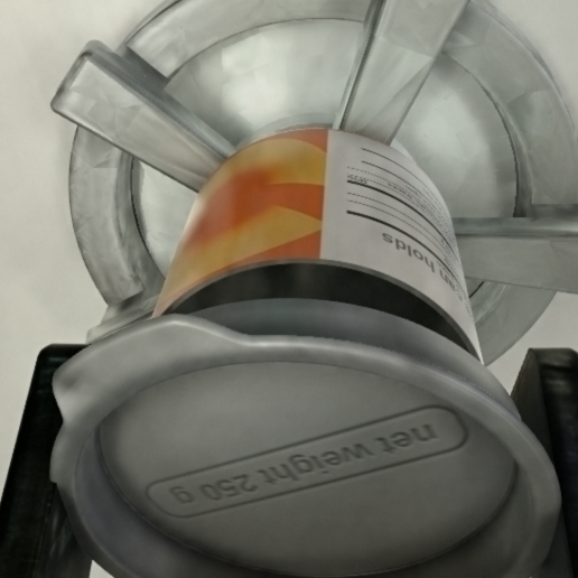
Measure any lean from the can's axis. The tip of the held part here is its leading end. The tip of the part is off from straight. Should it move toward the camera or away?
away

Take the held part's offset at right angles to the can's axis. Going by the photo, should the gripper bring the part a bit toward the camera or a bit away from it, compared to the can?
A bit away from the camera, 17 mm.
